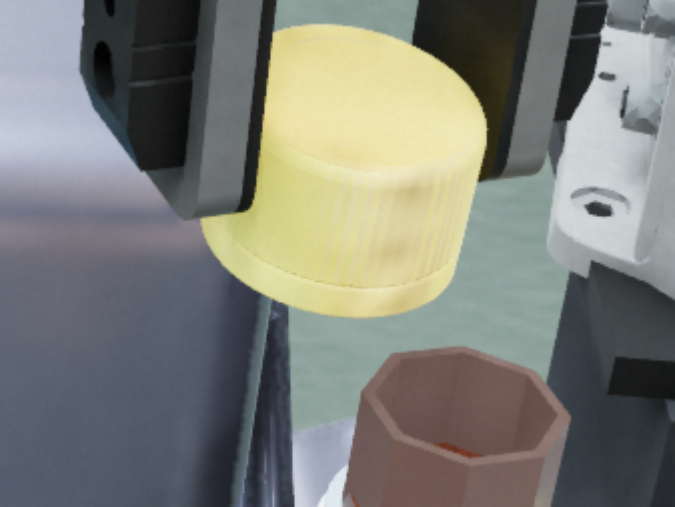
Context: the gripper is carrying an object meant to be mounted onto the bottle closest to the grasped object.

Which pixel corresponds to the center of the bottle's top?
(466, 404)
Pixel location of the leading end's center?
(331, 234)
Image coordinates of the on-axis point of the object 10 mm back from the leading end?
(347, 163)
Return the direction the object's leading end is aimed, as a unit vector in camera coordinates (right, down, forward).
[-0.19, 0.78, 0.59]
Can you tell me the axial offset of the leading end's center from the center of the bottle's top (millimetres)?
19
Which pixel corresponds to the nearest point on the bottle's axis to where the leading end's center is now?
(493, 269)
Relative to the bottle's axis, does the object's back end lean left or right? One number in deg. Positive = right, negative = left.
3
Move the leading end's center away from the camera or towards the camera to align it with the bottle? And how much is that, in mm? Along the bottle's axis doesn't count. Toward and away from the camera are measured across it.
1 mm towards
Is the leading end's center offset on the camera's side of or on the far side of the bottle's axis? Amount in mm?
1 mm to the far side
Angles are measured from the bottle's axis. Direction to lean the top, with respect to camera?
Away from the camera.
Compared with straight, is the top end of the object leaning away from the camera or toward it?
Toward
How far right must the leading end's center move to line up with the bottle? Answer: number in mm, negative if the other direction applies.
19
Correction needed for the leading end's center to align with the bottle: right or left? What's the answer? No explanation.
right
